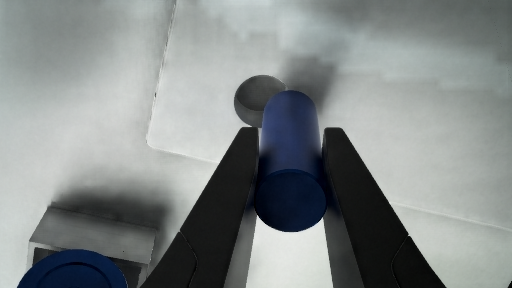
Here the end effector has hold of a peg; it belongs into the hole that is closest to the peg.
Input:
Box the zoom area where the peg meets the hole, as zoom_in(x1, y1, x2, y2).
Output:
zoom_in(160, 20, 370, 230)
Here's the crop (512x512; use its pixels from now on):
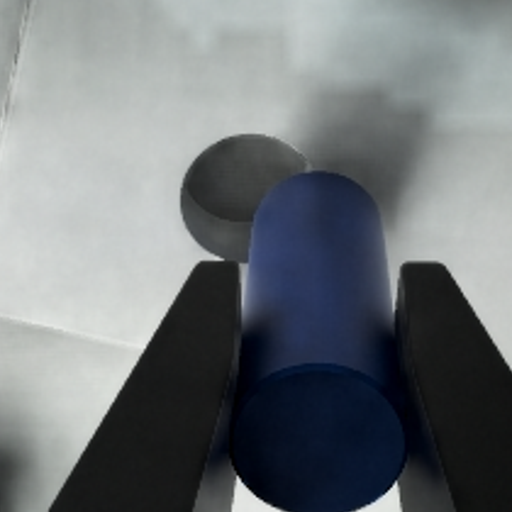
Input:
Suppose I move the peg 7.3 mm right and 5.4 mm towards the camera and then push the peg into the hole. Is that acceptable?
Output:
Not yet. That move goes the wrong way. Tilt the peg's back end 6 degrees right, pivoting on its leading end. Shift the peg 7.3 mm left and 5.4 mm towards the camera. Then push it straight in.
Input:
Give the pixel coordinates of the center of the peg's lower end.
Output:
(317, 231)
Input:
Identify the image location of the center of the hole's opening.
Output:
(249, 200)
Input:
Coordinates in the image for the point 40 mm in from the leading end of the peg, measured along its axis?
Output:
(317, 394)
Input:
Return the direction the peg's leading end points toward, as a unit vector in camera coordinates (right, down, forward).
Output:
[0.06, -0.44, 0.90]
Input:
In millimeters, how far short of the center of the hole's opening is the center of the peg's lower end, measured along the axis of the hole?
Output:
1.9 mm
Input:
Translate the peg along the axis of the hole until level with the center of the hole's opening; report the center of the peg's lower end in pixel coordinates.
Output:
(316, 225)
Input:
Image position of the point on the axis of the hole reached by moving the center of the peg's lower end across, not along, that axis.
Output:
(250, 205)
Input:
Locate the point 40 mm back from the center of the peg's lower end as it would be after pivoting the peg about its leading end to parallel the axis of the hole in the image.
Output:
(364, 393)
